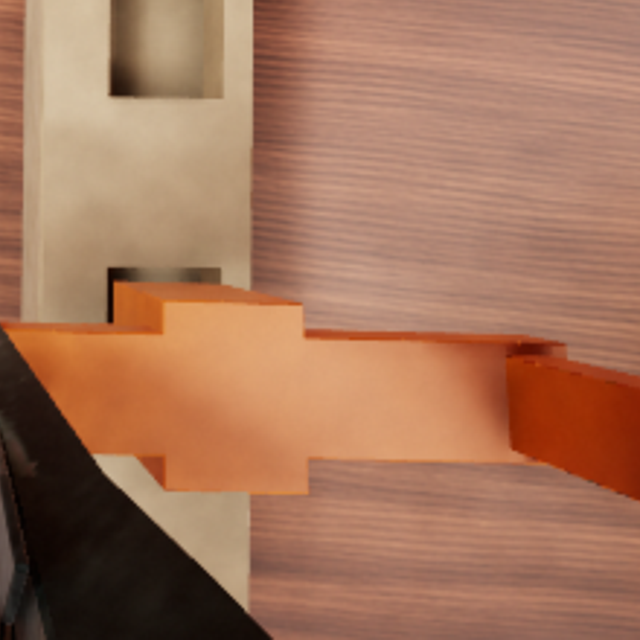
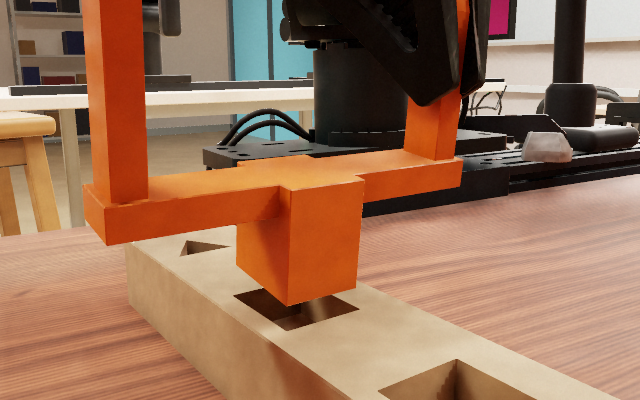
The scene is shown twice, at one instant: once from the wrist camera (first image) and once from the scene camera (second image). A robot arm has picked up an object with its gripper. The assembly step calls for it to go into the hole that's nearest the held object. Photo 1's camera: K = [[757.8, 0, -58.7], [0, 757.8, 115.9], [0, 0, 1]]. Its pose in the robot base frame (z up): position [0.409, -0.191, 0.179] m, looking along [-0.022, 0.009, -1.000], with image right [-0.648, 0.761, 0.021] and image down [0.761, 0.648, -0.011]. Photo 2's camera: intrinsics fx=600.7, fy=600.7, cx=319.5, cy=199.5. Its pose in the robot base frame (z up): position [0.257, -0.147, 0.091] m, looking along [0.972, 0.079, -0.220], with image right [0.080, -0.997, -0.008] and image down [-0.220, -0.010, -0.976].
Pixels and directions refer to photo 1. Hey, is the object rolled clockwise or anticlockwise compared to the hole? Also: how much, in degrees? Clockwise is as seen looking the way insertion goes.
clockwise, 1.1°

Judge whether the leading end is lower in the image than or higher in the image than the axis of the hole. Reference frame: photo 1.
lower

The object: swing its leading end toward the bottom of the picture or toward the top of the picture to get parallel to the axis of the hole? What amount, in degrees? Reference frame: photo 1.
up, 6.4°

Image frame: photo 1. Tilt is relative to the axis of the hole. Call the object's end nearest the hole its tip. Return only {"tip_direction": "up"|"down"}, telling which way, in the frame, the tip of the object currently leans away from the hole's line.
{"tip_direction": "down"}

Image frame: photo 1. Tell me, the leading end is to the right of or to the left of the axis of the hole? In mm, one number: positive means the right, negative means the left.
-1.0

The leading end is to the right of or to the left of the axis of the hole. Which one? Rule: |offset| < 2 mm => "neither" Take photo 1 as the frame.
neither
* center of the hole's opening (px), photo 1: (163, 340)
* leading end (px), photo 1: (169, 357)
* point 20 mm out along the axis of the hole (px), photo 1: (199, 373)
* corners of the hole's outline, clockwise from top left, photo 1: (106, 266), (221, 267), (220, 413), (105, 413)
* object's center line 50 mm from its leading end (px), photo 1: (298, 433)
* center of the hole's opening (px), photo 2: (294, 302)
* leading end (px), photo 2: (294, 276)
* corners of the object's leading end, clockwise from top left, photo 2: (235, 265), (301, 251), (356, 288), (286, 307)
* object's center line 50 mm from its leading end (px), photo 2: (302, 94)
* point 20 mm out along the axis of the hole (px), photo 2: (293, 232)
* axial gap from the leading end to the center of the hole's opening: 6.8 mm
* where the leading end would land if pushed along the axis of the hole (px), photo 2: (294, 299)
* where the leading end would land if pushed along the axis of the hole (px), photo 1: (158, 346)
